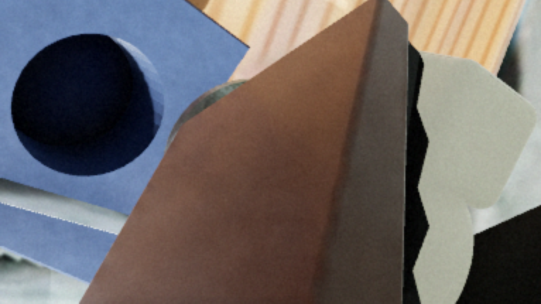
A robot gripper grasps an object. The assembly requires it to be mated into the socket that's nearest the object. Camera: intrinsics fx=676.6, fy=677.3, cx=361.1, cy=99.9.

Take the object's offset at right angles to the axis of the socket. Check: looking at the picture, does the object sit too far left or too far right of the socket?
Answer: Too far right
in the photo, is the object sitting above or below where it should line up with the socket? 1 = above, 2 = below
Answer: 2
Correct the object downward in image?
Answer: No
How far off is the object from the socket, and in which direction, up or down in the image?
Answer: 3.0 mm down
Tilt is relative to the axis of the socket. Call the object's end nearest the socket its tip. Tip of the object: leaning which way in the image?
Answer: Right
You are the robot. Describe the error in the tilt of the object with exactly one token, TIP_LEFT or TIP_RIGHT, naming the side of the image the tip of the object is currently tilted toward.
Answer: TIP_RIGHT
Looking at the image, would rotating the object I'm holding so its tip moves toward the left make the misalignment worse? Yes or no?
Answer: No
